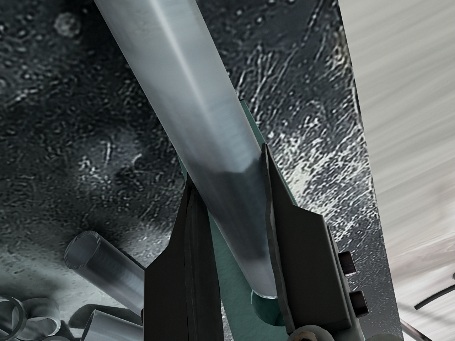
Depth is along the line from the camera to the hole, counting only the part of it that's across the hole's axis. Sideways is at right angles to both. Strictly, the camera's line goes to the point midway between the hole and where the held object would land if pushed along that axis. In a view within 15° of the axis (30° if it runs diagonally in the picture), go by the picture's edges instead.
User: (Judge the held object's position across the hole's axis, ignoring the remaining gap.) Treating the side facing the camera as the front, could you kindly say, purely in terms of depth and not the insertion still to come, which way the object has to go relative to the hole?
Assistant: Toward the front
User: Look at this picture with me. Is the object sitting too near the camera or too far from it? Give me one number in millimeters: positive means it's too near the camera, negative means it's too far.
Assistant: -5.4 mm
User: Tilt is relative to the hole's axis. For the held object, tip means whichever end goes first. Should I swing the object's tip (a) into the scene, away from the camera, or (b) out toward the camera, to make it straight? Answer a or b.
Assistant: a
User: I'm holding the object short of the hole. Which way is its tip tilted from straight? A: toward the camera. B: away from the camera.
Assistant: A
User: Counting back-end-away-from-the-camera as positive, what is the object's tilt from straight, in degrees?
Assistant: 15 degrees
